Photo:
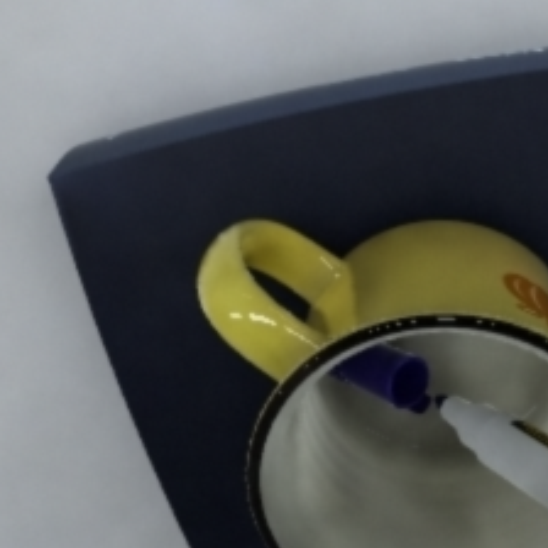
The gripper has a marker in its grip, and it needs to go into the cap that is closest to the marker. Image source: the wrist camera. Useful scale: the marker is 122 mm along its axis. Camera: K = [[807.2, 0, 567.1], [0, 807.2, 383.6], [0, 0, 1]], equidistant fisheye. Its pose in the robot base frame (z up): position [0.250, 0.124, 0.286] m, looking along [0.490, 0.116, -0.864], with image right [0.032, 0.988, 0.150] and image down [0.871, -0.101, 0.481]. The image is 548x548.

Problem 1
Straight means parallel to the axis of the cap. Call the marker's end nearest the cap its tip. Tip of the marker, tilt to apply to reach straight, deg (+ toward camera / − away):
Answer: 6°
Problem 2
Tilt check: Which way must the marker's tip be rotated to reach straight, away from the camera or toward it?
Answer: The tip must be rotated 6° toward the camera.
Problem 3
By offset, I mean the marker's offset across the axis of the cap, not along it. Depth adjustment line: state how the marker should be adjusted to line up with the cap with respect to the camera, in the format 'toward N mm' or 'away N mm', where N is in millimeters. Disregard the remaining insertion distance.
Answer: toward 4.6 mm
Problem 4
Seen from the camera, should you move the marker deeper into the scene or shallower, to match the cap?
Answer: Shallower
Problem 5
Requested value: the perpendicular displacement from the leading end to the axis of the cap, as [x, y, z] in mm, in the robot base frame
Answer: [-3.7, -2.2, 2.0]
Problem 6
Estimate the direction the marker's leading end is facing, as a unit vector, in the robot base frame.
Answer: [-0.02, -0.56, -0.83]
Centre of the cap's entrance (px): (409, 382)
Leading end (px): (435, 397)
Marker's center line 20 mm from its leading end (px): (478, 425)
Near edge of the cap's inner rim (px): (394, 376)
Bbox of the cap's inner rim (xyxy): [391, 360, 426, 404]
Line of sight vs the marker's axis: 42°
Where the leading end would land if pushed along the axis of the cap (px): (418, 390)
